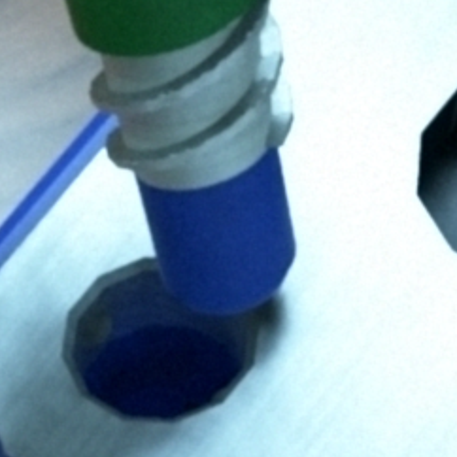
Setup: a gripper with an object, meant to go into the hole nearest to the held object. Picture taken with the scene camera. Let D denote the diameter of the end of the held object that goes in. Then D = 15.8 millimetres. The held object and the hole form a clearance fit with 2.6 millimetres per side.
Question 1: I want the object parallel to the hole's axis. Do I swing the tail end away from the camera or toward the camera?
Toward
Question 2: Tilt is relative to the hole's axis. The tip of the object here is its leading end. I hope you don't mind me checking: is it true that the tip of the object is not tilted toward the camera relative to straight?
No
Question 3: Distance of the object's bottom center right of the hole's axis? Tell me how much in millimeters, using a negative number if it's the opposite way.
+8.5
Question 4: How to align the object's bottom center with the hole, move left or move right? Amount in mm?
8.5 mm left
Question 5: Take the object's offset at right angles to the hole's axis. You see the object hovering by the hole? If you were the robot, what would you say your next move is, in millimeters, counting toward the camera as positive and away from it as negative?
+5.4 mm
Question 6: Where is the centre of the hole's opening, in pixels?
(159, 337)
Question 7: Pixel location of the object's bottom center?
(232, 278)
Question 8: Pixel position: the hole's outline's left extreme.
(66, 341)
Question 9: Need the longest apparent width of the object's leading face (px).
124
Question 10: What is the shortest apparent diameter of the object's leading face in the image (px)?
76
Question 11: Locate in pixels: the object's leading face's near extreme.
(229, 319)
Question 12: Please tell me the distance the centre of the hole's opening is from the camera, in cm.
19.9 cm
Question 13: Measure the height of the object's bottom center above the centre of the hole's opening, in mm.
4.1
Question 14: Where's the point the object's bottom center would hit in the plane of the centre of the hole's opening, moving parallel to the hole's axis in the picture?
(231, 296)
